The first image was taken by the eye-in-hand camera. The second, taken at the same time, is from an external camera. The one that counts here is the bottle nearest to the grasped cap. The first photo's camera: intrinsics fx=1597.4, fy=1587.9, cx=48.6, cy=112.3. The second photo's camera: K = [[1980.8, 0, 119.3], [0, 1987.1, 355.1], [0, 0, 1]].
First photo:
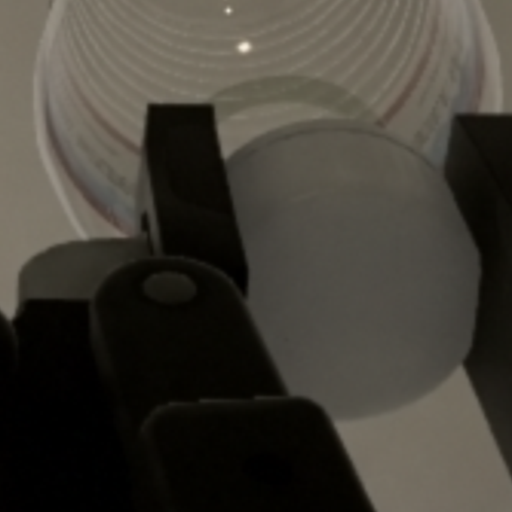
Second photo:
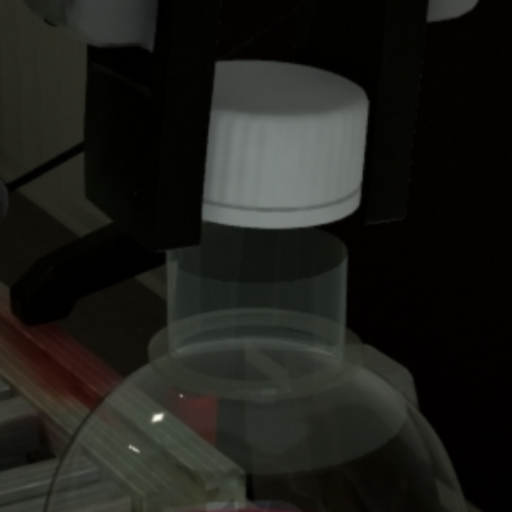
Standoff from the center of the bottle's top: 20.5 mm
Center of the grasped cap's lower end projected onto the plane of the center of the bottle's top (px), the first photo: (303, 166)
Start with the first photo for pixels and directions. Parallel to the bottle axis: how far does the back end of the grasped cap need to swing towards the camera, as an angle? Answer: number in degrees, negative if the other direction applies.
+3
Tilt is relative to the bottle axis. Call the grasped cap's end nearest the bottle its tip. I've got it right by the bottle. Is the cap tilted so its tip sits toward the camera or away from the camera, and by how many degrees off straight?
Tip toward the camera, 3°
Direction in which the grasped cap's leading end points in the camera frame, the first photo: [0.00, -0.39, 0.92]
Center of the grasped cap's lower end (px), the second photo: (255, 192)
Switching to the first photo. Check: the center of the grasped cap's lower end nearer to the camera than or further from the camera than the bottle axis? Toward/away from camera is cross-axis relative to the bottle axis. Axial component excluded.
Nearer
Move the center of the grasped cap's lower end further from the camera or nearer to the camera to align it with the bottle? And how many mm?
3.3 mm further
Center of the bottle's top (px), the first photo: (281, 196)
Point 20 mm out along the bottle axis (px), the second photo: (256, 206)
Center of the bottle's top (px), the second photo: (255, 345)
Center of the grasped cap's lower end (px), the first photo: (321, 239)
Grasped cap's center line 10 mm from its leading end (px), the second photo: (261, 120)
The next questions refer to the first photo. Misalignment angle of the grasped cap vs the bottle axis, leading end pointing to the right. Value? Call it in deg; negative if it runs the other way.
-2
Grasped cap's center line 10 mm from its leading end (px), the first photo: (337, 285)
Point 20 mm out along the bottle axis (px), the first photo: (296, 270)
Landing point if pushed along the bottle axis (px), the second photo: (254, 333)
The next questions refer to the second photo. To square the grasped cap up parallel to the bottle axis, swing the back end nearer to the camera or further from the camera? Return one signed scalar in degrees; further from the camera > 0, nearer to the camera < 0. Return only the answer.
+1
